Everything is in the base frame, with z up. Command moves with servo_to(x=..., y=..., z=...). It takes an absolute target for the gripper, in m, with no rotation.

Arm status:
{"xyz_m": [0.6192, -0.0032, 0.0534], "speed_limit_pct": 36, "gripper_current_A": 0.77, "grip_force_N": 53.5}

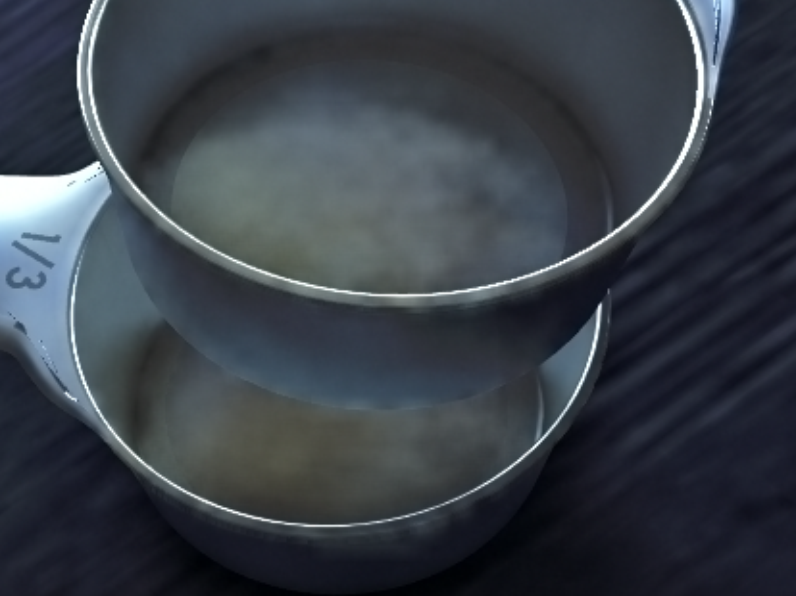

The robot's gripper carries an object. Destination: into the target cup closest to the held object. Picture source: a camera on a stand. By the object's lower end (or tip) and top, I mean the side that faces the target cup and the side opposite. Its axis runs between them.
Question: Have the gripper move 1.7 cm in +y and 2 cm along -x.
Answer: servo_to(x=0.5992, y=0.0138, z=0.0534)

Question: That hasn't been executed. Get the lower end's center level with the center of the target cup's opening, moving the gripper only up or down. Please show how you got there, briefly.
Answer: Now at [0.6192, -0.0032, 0.0534]
Move by [0.0000, 0.0000, -0.0145]
x: 0.6192 + 0.0000 = 0.6192
y: -0.0032 + 0.0000 = -0.0032
z: 0.0534 - 0.0145 = 0.0389
Answer: servo_to(x=0.6192, y=-0.0032, z=0.0389)
